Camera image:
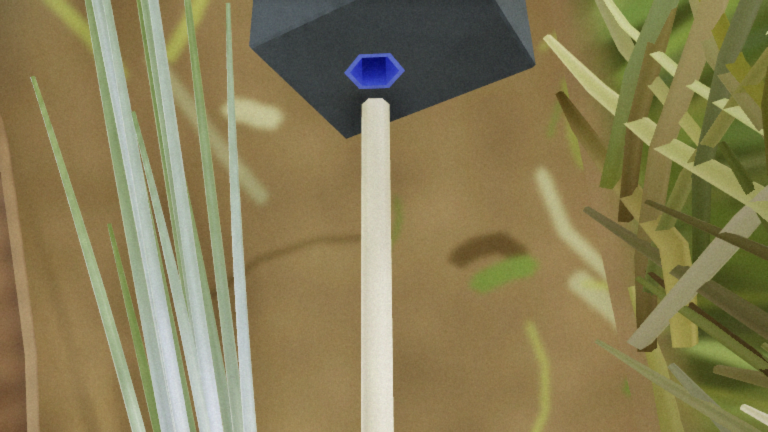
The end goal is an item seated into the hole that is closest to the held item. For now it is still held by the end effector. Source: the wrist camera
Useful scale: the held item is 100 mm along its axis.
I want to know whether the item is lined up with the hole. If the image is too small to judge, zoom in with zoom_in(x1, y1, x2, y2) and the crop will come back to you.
zoom_in(230, 50, 450, 270)
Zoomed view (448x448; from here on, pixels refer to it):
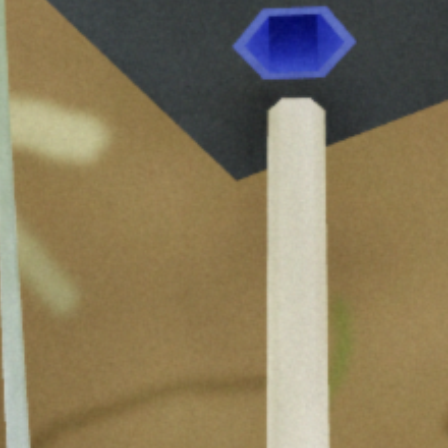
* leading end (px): (296, 110)
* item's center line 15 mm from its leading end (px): (297, 272)
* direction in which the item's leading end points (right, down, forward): [-0.01, -0.93, 0.37]
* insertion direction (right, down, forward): [-0.02, -0.85, 0.52]
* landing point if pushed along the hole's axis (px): (295, 81)
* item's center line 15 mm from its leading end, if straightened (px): (299, 256)
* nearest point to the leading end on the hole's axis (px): (294, 74)

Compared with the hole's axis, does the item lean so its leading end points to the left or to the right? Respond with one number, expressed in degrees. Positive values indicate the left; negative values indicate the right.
-1

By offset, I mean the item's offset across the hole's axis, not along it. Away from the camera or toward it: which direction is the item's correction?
Toward the camera.

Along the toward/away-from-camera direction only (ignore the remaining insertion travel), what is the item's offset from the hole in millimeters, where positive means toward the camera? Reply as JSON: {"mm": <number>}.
{"mm": -4.7}

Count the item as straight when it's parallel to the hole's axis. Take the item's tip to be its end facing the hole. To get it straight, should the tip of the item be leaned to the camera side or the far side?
Lean it 10° to the far side.

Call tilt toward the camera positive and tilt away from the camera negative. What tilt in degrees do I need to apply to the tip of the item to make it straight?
-10°
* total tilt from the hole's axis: 10 degrees
